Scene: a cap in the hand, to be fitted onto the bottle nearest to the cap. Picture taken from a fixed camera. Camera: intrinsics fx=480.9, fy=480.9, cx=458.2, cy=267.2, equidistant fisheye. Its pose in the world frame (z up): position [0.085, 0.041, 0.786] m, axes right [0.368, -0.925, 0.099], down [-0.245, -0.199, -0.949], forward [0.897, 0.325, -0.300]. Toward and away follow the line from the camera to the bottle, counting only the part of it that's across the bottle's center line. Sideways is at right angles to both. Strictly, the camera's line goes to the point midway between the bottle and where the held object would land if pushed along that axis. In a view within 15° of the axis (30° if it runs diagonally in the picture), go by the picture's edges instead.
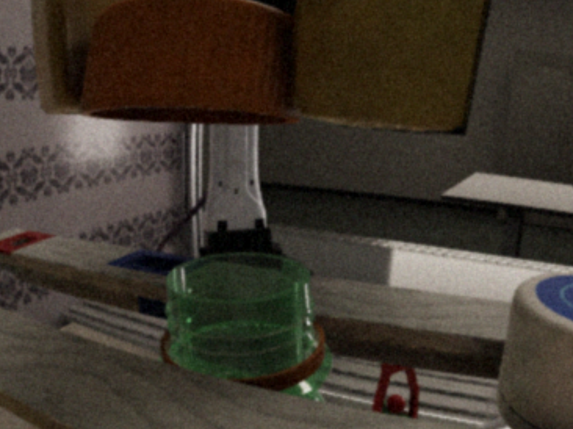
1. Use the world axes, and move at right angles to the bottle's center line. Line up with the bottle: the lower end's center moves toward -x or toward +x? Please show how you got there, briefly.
Move to the right ≈ 7.1 mm, along [0.77, -0.64, 0.00]
Move away from the viewer ≈ 11.3 mm, along [0.64, 0.77, 0.00]
x: 7.1 × 0.77 + 11.3 × 0.64 = 12.7 mm
So: +x
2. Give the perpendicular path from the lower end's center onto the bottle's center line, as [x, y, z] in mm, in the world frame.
[12.7, 4.1, 0.0]
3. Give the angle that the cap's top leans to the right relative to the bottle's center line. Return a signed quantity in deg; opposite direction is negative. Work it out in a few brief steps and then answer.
Lower end at (190, 117)
10 mm back along its center line: (198, 43)
If it were straight, that would be at (194, 41)
The difference has a component of 3.6 px to the right
At about 7.31 px/mm, that's 3.6 / 7.31 = 0.5 mm
Its top leans asin(0.5 / 10) = 3° that way, so its lower end points to the left
So: +3
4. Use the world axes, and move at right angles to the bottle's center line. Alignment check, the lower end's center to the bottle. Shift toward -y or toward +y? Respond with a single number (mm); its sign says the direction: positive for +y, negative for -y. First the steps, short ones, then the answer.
Move to the right ≈ 7.1 mm, along [0.77, -0.64, 0.00]
Move away from the viewer ≈ 11.3 mm, along [0.64, 0.77, 0.00]
y: 7.1 × -0.64 + 11.3 × 0.77 = 4.2 mm
So: +4.2
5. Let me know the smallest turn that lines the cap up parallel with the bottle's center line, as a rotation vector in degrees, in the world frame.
[2, -5, 0]
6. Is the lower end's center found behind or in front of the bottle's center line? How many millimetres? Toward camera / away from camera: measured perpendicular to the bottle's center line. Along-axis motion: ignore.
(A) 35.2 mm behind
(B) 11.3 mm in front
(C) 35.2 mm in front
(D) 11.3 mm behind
B
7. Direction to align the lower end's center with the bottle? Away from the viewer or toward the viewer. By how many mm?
away, 11.3 mm
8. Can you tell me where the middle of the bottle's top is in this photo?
(238, 273)
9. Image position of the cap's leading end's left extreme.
(83, 116)
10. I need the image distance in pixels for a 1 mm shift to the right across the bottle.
5.8
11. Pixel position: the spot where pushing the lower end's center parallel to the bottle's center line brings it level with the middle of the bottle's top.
(195, 302)
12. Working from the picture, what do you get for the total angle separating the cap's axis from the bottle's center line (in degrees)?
6°
